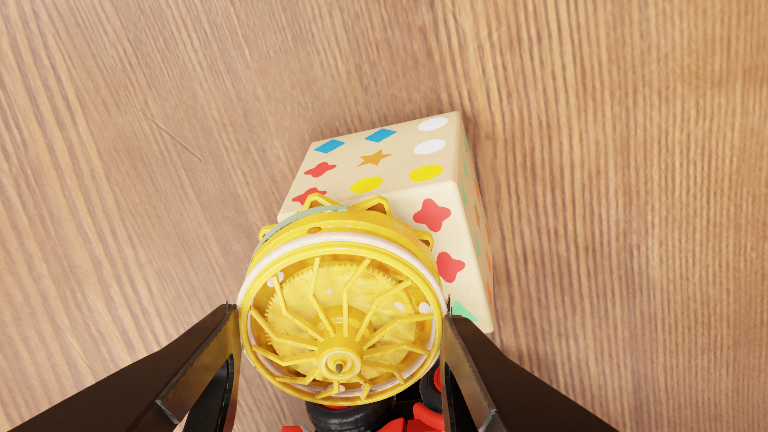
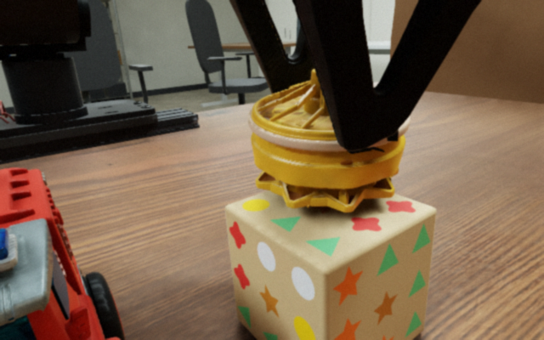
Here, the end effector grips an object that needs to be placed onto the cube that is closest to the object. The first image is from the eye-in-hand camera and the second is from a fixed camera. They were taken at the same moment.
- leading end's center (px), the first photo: (345, 271)
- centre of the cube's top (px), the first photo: (388, 277)
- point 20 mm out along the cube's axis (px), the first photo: (380, 322)
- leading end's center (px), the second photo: (325, 174)
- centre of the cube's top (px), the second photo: (326, 205)
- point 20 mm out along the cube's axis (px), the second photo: (327, 146)
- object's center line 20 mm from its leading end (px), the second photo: (326, 119)
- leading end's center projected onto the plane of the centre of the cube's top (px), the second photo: (324, 190)
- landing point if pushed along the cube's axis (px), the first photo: (349, 259)
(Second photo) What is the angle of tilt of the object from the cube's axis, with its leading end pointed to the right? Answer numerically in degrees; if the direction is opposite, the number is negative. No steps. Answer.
-1.7
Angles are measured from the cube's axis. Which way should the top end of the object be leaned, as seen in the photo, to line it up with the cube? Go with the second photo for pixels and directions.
Left
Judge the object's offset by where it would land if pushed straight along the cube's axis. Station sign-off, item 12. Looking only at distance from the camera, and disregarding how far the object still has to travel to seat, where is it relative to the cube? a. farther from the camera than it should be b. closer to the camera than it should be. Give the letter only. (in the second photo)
a
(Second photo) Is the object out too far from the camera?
Yes
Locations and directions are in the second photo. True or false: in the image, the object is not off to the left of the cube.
False
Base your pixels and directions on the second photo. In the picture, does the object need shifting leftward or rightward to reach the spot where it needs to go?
It needs shifting rightward.
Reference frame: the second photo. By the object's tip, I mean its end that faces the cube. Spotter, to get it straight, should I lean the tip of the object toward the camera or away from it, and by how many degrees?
Toward the camera, 6.2°
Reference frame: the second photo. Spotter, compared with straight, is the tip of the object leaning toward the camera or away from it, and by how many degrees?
Away from the camera, 6.2°
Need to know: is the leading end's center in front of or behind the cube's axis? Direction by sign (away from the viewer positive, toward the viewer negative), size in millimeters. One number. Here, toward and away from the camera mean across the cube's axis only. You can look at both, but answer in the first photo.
-3.2
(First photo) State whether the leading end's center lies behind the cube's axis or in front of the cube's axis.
in front
